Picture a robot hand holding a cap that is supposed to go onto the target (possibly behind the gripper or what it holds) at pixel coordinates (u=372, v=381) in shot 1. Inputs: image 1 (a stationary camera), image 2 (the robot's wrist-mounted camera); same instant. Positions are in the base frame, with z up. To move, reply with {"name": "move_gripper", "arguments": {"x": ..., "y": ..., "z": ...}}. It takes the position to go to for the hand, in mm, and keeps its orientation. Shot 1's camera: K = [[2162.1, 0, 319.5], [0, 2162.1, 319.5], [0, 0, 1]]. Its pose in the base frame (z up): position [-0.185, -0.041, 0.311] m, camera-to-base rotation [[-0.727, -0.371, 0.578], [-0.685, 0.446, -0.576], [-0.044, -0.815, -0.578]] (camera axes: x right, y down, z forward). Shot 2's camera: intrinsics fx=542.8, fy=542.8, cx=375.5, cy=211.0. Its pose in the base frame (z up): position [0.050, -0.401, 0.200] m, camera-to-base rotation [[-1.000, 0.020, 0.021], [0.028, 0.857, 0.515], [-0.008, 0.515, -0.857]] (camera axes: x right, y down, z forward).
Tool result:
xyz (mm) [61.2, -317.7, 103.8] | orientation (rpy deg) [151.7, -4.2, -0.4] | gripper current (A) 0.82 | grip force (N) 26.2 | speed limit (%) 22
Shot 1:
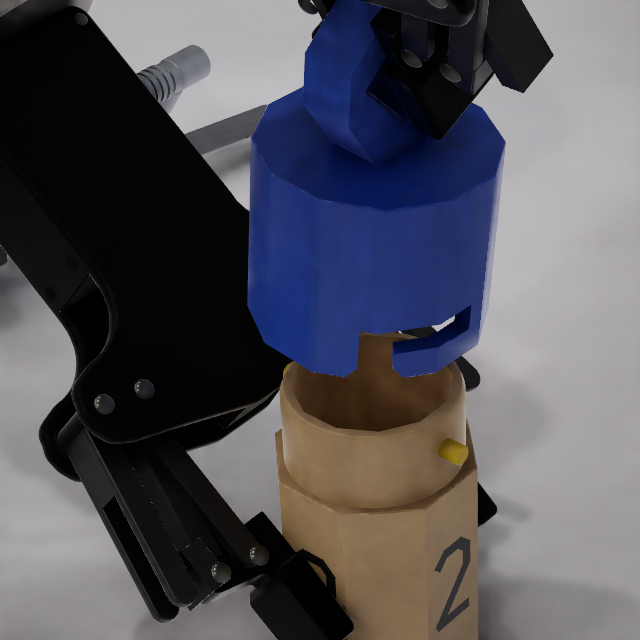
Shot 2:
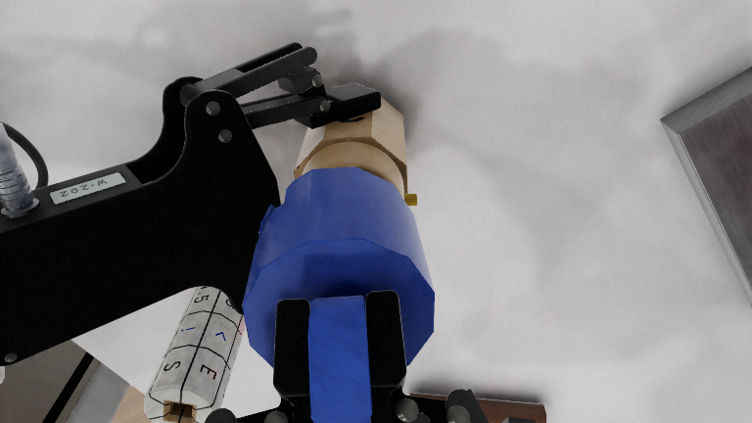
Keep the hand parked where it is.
{"name": "move_gripper", "arguments": {"x": 61.2, "y": -317.7, "z": 103.8}}
